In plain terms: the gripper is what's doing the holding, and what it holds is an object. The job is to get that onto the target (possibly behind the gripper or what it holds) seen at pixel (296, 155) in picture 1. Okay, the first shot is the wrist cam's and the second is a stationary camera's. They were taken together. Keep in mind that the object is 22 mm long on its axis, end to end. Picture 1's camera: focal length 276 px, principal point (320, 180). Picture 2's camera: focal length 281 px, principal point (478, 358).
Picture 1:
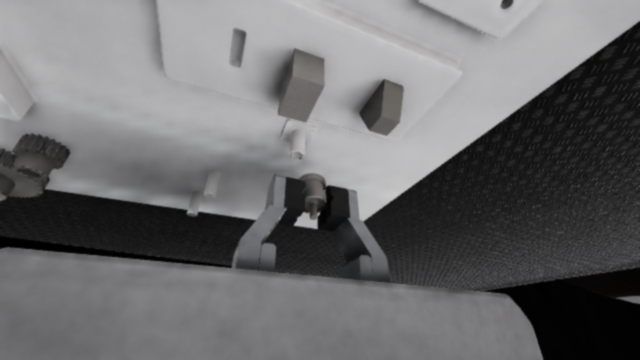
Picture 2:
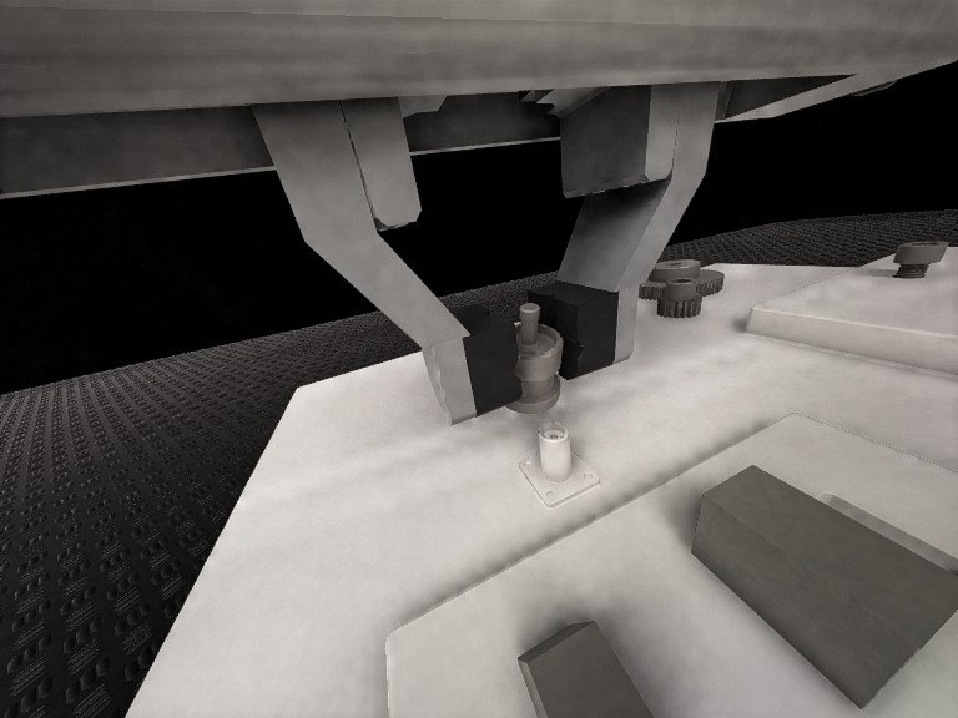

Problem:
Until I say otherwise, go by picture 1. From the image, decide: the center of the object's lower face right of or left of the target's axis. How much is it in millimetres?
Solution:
right, 8 mm
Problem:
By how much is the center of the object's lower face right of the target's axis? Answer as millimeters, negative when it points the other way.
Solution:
8
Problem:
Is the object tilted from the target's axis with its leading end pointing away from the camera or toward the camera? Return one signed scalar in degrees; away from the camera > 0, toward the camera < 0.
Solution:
13
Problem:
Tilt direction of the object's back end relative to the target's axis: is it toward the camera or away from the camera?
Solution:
toward
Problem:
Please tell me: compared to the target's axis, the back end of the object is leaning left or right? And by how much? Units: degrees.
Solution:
right, 4°
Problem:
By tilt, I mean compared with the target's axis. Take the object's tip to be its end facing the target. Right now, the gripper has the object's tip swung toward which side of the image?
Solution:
Left
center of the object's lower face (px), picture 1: (311, 182)
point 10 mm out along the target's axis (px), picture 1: (296, 170)
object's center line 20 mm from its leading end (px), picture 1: (313, 214)
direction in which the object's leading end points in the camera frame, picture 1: [-0.07, -0.72, 0.69]
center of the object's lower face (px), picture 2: (527, 391)
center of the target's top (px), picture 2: (553, 430)
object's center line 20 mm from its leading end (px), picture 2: (529, 316)
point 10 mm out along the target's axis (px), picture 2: (550, 400)
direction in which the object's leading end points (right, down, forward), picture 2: [0.08, 0.80, 0.60]
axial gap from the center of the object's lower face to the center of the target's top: 17 mm
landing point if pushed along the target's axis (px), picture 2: (534, 447)
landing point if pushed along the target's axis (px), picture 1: (311, 155)
